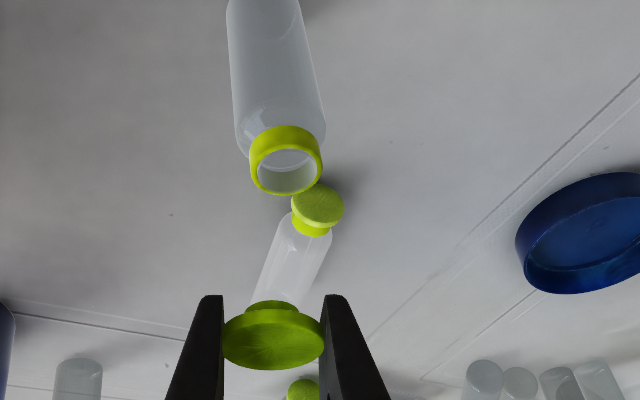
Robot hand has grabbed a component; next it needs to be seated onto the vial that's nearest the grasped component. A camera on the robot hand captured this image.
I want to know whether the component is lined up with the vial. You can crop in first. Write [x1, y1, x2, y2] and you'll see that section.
[160, 80, 460, 380]
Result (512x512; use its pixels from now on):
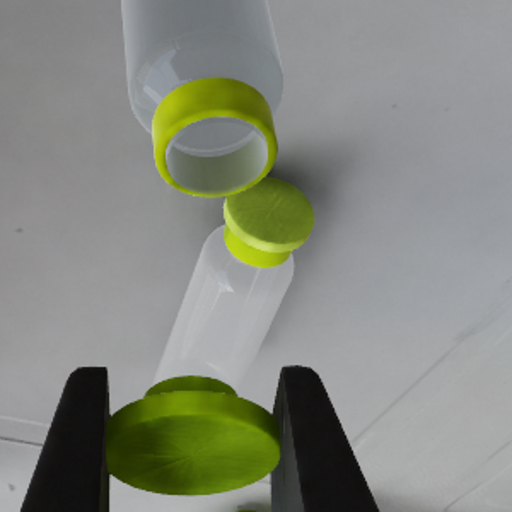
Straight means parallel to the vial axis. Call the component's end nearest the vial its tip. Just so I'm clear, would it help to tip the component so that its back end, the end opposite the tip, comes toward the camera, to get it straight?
Yes
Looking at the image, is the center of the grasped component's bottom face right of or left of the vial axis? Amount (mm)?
6.2 mm left
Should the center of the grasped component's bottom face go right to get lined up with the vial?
Yes
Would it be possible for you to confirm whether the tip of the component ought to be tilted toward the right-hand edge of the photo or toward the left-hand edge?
It ought to be tilted toward the left-hand edge.
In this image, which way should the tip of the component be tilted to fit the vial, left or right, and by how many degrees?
Left, 6 degrees
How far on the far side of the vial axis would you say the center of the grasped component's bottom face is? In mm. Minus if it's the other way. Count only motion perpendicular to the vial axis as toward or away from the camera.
4.7
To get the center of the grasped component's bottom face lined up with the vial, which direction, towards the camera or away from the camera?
Towards
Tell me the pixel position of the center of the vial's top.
(217, 156)
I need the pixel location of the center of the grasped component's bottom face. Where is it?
(191, 398)
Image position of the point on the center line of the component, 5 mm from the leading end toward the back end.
(191, 444)
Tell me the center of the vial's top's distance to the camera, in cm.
12.6 cm
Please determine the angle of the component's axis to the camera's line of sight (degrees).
61
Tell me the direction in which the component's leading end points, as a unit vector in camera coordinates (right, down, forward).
[-0.05, -0.78, 0.62]
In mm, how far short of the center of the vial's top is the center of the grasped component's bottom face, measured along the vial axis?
28.5 mm
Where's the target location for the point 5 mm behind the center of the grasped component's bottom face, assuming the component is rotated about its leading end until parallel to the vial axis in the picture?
(196, 442)
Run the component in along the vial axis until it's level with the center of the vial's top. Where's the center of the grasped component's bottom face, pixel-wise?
(167, 192)
